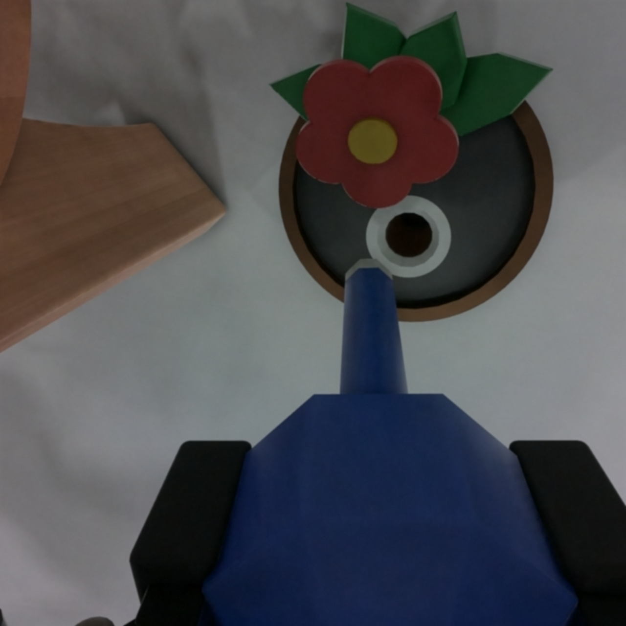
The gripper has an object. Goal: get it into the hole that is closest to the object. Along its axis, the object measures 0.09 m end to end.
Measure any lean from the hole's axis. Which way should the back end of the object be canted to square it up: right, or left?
It should be canted left.
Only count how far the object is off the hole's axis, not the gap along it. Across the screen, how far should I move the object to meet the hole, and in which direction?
5 mm to the right
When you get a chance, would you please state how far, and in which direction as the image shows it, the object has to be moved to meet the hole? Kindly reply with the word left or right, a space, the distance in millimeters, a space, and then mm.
right 5 mm
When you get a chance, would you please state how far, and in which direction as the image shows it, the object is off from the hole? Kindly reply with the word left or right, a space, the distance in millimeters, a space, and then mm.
left 5 mm
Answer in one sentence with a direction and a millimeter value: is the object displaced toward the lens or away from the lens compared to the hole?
It is displaced 4 mm away from the lens.
